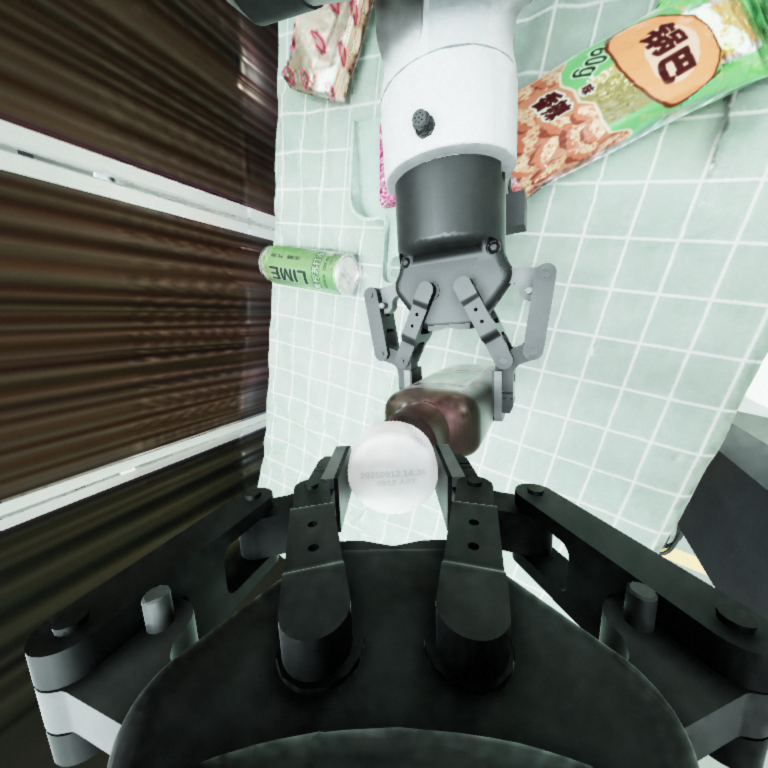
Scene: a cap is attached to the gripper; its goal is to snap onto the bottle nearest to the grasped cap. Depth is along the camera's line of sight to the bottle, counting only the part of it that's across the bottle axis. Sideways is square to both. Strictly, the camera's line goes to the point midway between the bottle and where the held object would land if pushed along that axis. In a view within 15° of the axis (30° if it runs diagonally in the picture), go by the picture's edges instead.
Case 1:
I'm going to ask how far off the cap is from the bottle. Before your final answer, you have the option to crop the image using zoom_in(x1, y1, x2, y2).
zoom_in(320, 400, 480, 560)
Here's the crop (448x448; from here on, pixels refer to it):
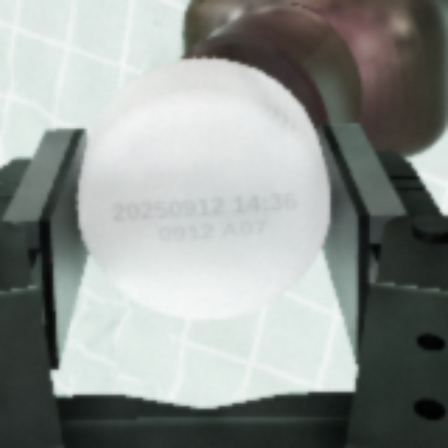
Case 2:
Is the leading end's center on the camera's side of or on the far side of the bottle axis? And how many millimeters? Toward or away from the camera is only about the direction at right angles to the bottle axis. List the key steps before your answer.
Leading end at (203, 167), bottle at (242, 121)
Gap along the axis ≈ 15.8 mm
Pushed straight on, it lands at (239, 133)
Its miss has a component of 10.7 px away from the camera
Scale that way ≈ 4.38 px/mm
Offset = 10.7 / 4.38 = 2.4 mm
Final answer: Far side, 2.4 mm
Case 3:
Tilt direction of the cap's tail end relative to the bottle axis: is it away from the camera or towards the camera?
Towards
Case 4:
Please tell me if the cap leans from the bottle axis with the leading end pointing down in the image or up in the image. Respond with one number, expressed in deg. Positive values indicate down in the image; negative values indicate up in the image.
-21
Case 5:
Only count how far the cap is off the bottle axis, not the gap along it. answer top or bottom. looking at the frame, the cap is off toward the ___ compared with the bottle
bottom
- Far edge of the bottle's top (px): (188, 169)
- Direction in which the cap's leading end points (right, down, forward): [0.02, -0.26, 0.97]
